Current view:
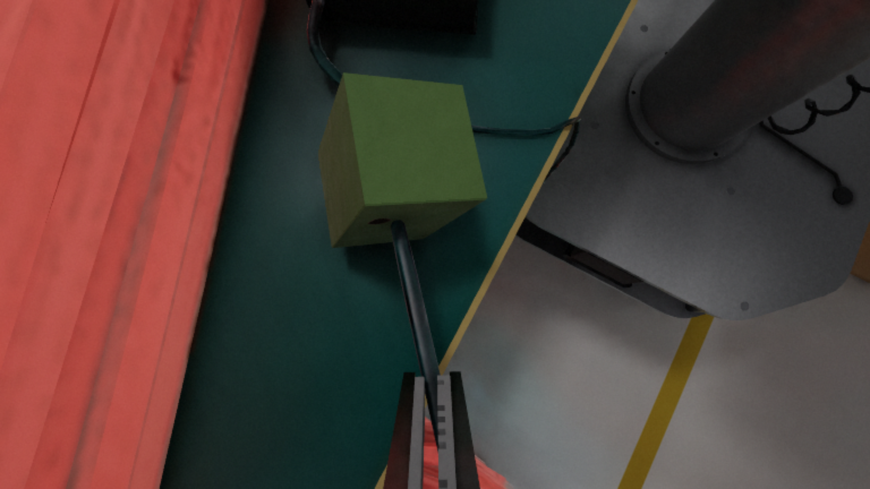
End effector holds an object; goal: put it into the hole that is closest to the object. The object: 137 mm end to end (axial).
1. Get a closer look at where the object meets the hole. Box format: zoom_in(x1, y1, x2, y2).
zoom_in(350, 200, 470, 320)
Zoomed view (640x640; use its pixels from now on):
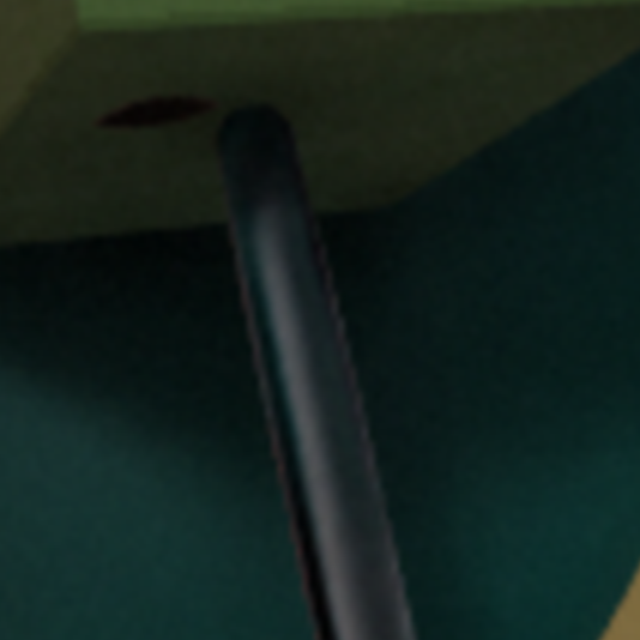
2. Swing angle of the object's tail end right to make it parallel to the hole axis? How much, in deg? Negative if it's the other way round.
-2
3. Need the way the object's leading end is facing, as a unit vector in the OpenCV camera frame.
[-0.23, -0.95, 0.23]
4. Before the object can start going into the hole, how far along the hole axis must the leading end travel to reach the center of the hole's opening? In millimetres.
1 mm
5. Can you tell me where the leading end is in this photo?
(249, 113)
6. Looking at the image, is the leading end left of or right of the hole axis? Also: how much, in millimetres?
right, 6 mm
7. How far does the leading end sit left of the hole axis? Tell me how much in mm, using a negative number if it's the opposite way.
-6
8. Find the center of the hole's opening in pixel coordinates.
(155, 113)
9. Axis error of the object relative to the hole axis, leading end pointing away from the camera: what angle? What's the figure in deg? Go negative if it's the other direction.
+4
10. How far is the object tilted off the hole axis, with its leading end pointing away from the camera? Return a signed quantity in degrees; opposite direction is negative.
+4
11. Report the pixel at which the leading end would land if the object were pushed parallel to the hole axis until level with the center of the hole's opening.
(248, 105)
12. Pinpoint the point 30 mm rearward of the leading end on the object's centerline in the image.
(344, 538)
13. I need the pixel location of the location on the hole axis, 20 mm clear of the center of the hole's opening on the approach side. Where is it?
(205, 402)
